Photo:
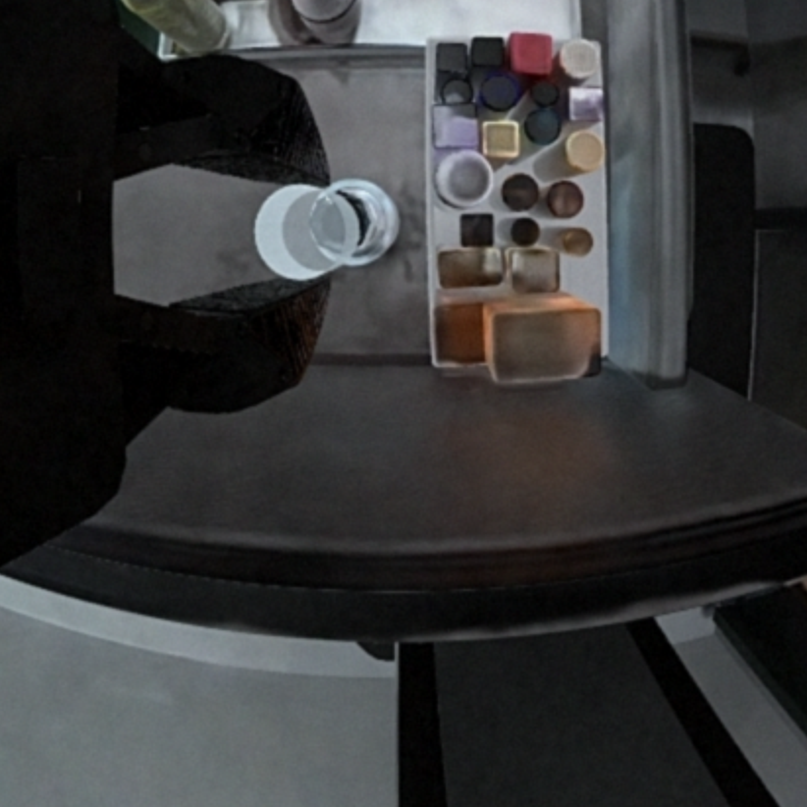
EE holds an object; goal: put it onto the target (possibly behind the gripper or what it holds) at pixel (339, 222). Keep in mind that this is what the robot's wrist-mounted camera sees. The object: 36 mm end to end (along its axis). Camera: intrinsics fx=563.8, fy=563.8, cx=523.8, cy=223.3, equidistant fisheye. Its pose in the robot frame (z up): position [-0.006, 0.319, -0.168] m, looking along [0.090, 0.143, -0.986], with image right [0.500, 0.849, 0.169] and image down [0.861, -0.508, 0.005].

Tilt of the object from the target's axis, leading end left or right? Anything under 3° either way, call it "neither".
neither
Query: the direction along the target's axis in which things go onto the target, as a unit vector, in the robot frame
[0.00, 0.00, -1.00]
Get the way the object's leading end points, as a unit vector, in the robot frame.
[0.01, 0.01, -1.00]
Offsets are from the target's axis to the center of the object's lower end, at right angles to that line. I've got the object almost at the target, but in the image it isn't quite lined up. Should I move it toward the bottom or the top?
top
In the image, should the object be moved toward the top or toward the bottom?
Top
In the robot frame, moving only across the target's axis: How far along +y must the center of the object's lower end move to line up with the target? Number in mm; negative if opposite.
6.4
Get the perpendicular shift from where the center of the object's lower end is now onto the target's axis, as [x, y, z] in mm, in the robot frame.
[0.2, 6.4, 0.0]
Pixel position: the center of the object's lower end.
(320, 230)
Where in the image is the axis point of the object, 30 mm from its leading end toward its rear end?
(302, 231)
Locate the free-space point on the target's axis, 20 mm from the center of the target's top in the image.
(330, 222)
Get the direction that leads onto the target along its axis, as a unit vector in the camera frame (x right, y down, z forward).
[-0.17, -0.01, 0.99]
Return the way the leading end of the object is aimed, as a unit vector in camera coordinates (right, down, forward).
[-0.16, 0.00, 0.99]
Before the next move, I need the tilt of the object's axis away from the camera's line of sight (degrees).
12°
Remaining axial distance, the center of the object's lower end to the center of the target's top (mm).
Can't tell exactly when looking along the axis: about 0 to 19 mm. A look from the side would help.
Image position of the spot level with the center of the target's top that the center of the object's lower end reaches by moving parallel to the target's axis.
(325, 230)
